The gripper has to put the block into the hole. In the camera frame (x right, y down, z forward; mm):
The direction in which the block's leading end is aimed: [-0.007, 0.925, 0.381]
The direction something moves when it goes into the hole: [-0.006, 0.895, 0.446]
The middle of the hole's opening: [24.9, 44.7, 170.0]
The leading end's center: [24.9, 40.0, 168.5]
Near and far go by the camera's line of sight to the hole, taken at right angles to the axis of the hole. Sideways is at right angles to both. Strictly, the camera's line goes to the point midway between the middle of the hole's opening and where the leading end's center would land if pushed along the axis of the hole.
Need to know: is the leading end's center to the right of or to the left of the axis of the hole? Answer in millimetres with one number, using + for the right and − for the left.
-0.2

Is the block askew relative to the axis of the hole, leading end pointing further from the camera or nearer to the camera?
Nearer

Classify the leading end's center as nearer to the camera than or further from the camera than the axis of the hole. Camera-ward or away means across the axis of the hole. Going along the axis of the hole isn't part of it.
Further

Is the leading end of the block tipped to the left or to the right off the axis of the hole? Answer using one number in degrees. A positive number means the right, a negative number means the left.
1
